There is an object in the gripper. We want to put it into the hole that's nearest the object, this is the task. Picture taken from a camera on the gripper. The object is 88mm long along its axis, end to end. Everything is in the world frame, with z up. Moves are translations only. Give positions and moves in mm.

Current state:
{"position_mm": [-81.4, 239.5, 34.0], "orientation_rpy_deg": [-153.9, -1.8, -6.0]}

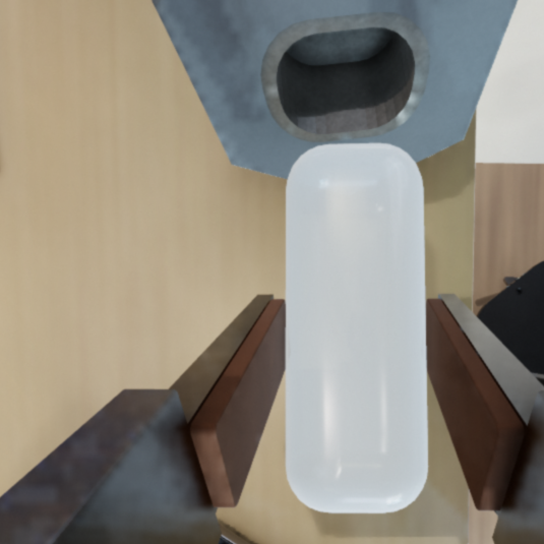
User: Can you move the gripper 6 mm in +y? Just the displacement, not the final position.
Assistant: [0.0, 6.0, 0.0]
